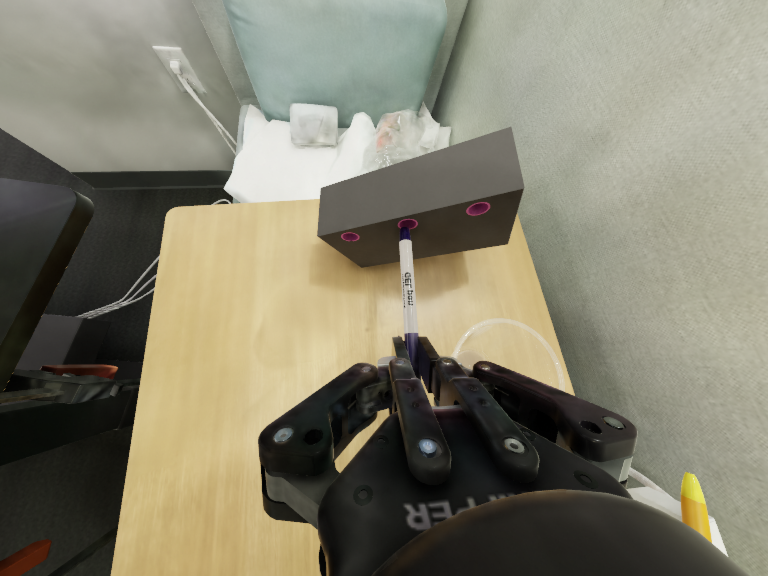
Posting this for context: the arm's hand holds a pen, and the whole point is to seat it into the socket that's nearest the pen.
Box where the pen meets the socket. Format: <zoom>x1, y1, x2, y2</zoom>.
<zoom>350, 180, 450, 280</zoom>
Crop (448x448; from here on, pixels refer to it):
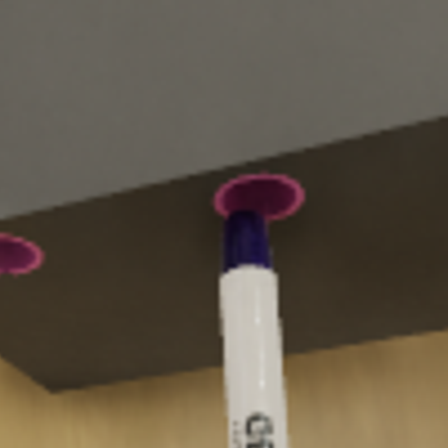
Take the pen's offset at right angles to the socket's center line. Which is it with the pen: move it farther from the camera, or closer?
Move it closer to the camera, 4 mm.
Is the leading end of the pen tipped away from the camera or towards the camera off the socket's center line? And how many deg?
Away, 1.8°
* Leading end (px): (243, 214)
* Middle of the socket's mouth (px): (258, 199)
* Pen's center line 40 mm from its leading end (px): (254, 405)
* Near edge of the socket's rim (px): (257, 178)
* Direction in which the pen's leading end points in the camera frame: [-0.02, -0.95, 0.30]
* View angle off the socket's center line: 58.8°
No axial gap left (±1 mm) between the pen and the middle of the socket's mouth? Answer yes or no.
Yes
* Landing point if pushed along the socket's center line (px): (243, 211)
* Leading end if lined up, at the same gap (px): (258, 201)
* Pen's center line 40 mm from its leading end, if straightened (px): (251, 408)
